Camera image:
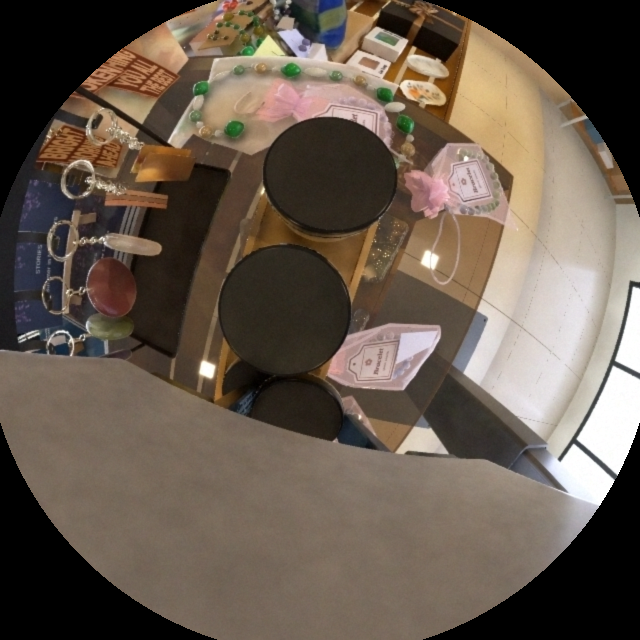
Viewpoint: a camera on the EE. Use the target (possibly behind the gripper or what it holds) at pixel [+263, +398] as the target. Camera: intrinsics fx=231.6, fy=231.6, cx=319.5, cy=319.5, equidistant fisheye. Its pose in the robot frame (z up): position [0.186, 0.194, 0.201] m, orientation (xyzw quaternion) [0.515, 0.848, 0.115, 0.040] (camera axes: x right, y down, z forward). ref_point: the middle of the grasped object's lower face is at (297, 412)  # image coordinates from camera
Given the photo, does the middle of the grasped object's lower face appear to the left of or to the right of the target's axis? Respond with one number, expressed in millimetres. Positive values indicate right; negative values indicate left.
26

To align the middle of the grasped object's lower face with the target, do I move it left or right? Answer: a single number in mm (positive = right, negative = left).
-26

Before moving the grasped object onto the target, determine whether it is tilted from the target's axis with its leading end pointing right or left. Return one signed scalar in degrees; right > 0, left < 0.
4

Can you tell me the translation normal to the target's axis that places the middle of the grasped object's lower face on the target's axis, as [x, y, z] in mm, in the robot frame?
[3.3, -26.6, 0.0]

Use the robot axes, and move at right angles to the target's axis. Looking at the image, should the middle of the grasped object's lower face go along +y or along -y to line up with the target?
-y

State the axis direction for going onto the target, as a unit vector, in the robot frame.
[0.00, 0.00, -1.00]

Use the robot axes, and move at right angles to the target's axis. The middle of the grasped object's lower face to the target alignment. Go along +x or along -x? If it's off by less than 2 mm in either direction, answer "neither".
+x

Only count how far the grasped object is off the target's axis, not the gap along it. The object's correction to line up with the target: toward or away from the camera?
Toward

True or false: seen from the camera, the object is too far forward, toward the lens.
False

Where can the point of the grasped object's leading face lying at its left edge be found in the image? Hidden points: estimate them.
(252, 401)

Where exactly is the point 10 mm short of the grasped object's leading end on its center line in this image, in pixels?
(296, 420)

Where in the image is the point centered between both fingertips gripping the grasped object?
(297, 413)

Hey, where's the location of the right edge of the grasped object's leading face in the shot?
(342, 420)

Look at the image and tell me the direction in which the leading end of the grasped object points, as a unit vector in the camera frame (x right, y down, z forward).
[0.01, -0.20, 0.98]

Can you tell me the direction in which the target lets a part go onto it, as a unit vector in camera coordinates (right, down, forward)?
[-0.05, -0.24, 0.97]

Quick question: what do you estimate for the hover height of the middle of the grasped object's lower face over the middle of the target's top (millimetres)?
4 mm

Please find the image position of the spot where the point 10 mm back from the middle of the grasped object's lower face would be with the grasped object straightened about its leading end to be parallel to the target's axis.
(297, 420)

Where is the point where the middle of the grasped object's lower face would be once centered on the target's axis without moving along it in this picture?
(262, 401)

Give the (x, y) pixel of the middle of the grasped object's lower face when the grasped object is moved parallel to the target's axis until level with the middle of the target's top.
(297, 409)
